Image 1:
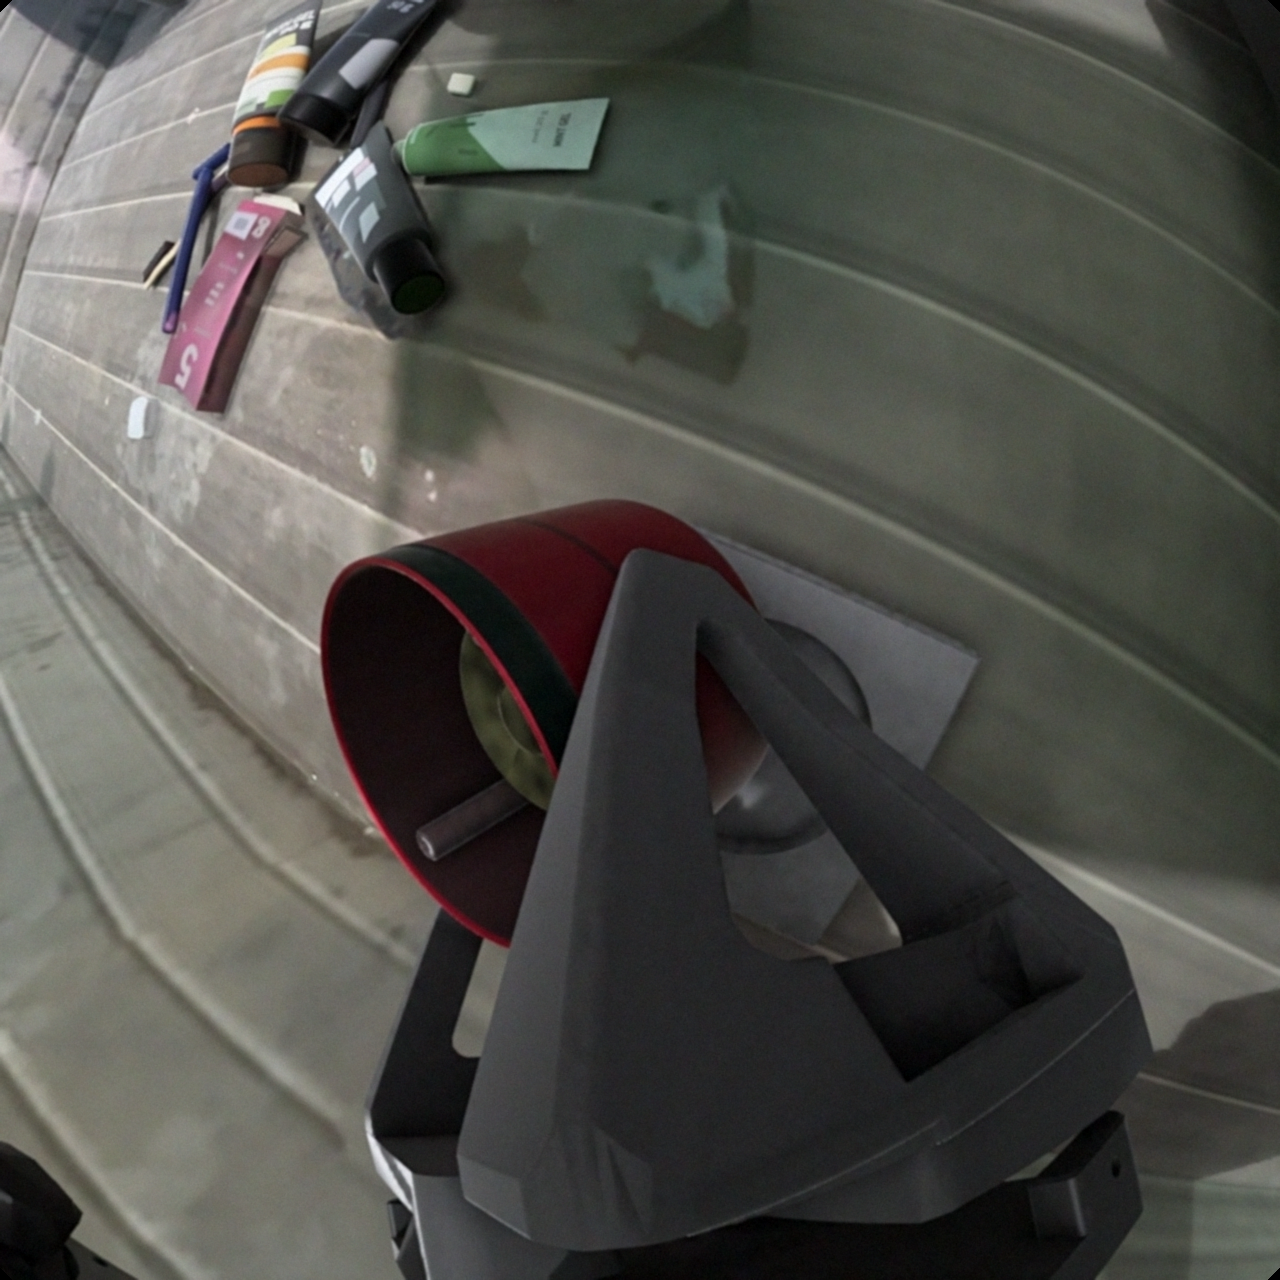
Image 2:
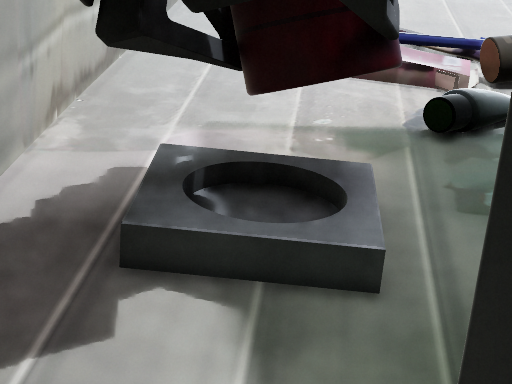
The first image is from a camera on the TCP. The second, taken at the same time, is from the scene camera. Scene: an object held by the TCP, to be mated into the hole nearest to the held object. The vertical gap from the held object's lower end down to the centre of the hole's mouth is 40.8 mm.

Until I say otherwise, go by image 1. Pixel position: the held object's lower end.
(631, 662)
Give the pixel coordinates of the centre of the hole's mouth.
(745, 742)
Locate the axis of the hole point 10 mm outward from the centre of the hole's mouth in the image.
(738, 755)
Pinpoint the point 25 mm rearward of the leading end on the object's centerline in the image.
(542, 709)
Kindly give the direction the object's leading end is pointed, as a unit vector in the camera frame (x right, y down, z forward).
[0.61, -0.30, 0.74]
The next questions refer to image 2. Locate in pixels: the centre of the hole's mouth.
(265, 189)
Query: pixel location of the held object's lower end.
(324, 81)
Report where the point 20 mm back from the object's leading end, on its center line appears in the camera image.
(316, 33)
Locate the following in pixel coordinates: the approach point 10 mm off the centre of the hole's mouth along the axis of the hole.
(267, 166)
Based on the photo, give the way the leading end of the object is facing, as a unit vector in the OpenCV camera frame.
[0.19, 0.98, 0.11]
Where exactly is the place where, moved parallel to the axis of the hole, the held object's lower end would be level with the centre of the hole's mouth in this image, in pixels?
(314, 172)
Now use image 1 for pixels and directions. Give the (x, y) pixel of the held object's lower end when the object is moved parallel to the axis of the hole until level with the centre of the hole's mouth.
(684, 633)
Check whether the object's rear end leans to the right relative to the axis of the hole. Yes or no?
No
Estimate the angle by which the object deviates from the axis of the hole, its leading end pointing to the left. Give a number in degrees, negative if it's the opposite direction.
-19
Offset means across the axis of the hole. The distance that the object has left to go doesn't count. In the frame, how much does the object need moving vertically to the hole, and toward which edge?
28.6 mm, toward the bottom edge
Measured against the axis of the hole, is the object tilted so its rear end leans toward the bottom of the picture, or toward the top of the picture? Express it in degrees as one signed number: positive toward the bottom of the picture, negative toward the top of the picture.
+10
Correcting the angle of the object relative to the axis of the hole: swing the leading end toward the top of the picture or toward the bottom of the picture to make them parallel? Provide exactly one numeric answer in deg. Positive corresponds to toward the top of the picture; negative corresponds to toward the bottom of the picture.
-10
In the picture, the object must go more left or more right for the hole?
More right
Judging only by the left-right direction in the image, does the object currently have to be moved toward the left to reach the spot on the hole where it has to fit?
No
